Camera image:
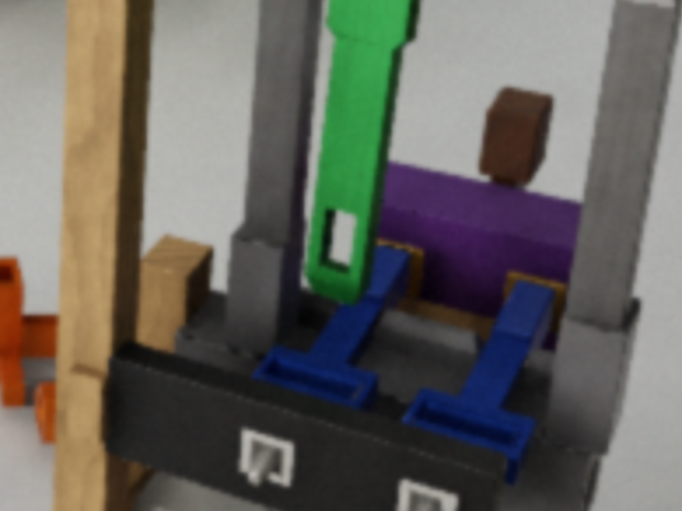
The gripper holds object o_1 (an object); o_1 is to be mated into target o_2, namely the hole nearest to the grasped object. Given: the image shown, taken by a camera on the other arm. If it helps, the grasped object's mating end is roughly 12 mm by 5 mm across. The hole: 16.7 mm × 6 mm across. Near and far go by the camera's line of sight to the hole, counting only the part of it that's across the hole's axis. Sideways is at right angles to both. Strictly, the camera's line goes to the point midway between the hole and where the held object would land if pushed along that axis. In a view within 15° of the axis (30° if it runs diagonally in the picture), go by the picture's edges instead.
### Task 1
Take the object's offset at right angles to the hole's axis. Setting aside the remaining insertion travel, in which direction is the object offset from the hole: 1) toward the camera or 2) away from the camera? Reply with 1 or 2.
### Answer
2
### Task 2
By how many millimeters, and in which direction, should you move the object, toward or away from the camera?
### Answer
2.2 mm toward the camera
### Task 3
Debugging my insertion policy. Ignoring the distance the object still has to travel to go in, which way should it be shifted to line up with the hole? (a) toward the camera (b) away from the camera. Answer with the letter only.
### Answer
a
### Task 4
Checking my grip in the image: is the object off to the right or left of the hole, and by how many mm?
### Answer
Right, 2.5 mm
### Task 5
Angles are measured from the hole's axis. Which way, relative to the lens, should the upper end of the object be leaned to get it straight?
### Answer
Toward the lens
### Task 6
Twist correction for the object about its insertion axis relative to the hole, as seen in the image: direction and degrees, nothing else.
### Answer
counterclockwise 10°
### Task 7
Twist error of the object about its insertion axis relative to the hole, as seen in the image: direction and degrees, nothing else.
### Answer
clockwise 10°
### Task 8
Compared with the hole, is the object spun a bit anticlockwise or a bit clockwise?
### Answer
clockwise
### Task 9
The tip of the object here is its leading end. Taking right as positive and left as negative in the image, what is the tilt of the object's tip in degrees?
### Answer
-2°
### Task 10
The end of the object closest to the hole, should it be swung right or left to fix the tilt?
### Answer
It should be swung right.
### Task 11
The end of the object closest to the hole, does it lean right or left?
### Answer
It leans left.
